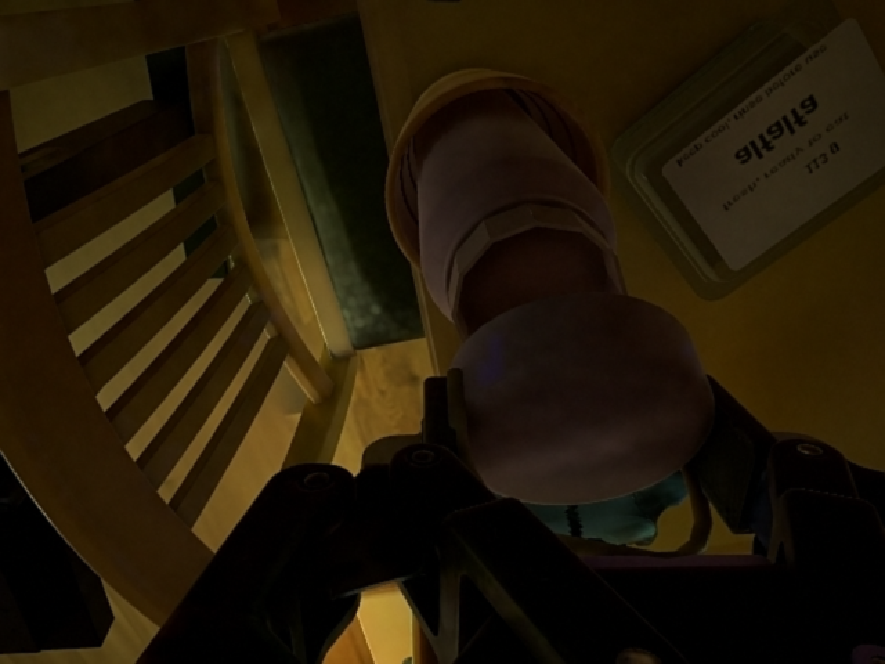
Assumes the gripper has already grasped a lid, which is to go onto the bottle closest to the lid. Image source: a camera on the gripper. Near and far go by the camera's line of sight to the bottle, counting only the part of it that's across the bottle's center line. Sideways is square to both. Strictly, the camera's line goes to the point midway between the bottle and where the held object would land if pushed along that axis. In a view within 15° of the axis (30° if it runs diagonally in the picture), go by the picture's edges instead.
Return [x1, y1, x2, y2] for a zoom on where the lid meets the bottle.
[335, 50, 885, 600]
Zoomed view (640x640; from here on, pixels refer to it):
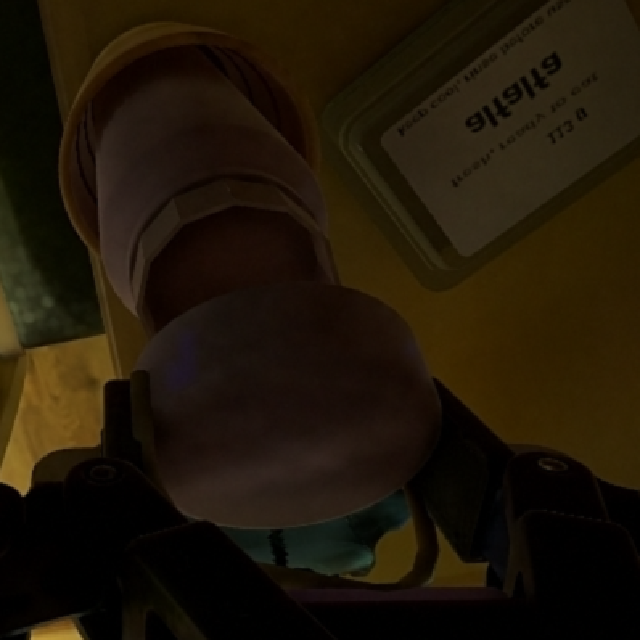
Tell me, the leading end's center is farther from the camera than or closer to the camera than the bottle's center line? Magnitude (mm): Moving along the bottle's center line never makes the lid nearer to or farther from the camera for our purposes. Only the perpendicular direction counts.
Closer, 0.6 mm
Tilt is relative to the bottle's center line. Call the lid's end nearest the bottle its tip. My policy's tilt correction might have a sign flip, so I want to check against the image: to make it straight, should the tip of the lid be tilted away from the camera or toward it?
The tip should be tilted away from the camera.
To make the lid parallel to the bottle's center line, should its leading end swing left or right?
Left
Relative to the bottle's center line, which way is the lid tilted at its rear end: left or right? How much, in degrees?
Left, 8°
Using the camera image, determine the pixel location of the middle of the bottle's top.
[238, 298]
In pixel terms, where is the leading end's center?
[271, 382]
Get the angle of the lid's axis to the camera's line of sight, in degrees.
53°
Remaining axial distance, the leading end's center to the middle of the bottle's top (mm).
41.1 mm
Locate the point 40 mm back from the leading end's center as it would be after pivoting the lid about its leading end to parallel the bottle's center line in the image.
[325, 514]
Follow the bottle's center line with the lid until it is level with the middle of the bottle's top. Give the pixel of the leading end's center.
[236, 296]
